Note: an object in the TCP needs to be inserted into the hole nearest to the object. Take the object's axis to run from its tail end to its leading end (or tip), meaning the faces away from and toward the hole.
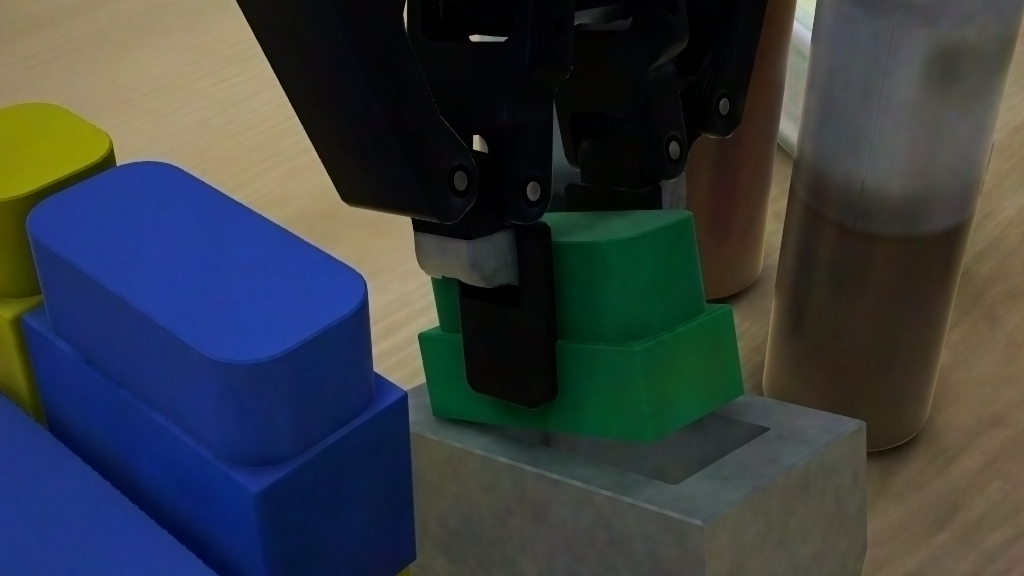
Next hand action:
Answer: Swing the object's tail end 5° to the right and 6° nearer to the camera, pivoting on its leading end. Shift the object 3.7 mm to the right and 1.5 mm further from the camera. Then push it straight in.
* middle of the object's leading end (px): [582, 405]
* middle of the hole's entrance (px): [601, 421]
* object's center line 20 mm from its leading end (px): [567, 314]
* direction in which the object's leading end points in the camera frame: [0.17, 0.97, 0.19]
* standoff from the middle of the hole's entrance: 4.7 mm
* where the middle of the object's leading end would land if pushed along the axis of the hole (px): [584, 425]
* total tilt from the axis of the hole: 8°
